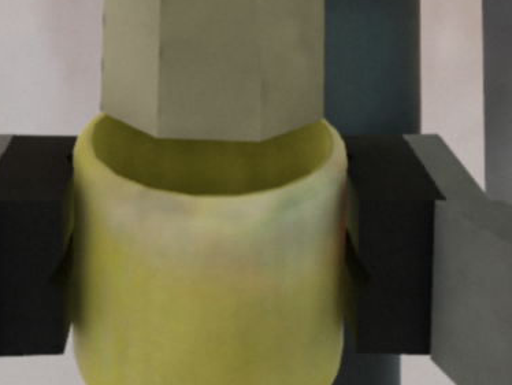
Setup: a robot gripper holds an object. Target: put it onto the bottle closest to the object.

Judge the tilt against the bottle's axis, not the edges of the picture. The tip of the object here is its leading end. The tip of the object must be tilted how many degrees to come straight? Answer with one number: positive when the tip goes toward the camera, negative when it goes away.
-4.1°
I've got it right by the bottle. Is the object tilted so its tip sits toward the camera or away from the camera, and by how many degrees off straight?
Tip toward the camera, 4.1°
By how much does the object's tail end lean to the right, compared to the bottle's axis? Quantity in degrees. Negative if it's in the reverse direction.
0.2
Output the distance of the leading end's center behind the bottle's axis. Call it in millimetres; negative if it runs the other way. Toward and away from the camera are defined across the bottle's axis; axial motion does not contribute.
-0.1
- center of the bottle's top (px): (212, 100)
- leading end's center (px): (210, 131)
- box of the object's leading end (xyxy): [73, 83, 346, 206]
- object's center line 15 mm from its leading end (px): (208, 250)
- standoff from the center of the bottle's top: 3.8 mm
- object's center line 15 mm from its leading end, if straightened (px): (208, 255)
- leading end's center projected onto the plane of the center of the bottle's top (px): (210, 100)
